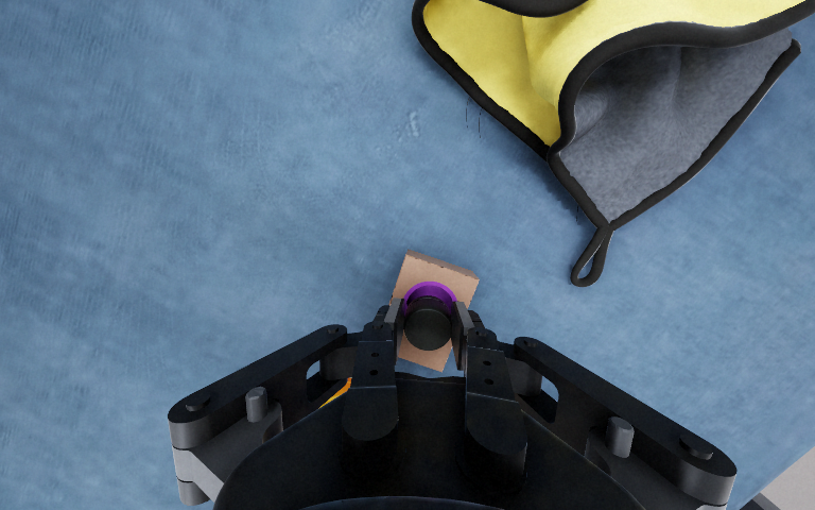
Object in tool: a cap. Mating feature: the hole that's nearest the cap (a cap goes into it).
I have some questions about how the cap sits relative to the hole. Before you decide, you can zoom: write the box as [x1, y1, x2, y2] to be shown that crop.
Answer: [370, 230, 490, 350]
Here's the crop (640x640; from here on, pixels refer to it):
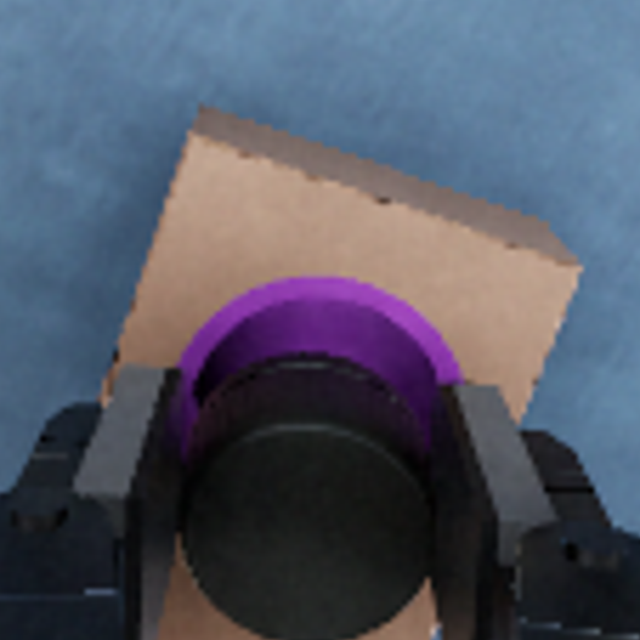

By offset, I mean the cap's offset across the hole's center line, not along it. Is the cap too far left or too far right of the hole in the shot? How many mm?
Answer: Left, 1.7 mm

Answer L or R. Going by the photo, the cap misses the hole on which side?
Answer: L

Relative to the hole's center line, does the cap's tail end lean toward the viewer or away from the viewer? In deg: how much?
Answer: 5° away

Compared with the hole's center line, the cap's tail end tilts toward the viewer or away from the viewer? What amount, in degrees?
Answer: 5° away

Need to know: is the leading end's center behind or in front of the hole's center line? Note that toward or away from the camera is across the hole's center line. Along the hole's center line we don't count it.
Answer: Behind

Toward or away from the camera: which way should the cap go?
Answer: Toward the camera
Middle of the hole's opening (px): (317, 420)
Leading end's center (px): (305, 461)
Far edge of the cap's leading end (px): (312, 567)
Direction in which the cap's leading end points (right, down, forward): [0.06, -0.26, 0.97]
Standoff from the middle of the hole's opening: 1.9 mm
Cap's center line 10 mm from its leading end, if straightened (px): (307, 497)
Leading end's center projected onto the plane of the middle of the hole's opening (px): (305, 455)
